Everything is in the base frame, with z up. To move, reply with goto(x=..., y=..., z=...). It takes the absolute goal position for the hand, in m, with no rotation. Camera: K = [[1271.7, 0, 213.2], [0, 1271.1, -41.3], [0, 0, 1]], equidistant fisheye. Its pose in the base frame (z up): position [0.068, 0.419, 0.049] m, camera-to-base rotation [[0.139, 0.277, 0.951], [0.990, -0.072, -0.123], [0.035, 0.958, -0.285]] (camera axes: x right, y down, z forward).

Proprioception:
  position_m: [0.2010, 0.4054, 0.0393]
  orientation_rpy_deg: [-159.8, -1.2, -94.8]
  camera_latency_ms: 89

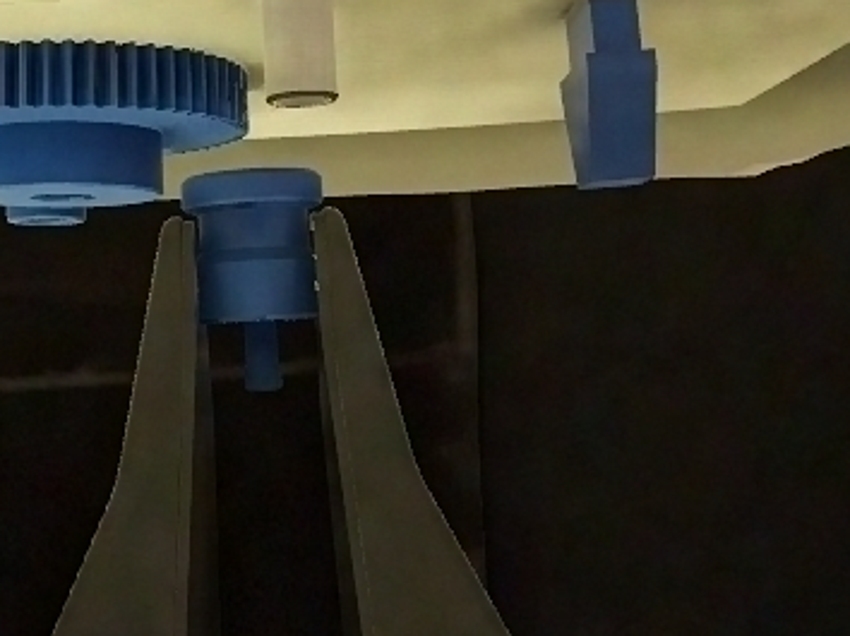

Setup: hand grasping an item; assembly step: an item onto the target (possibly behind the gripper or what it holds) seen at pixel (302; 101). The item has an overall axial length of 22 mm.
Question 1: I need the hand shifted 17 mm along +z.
goto(x=0.2010, y=0.4054, z=0.0563)
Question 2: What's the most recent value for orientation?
[-159.8, -1.2, -94.8]
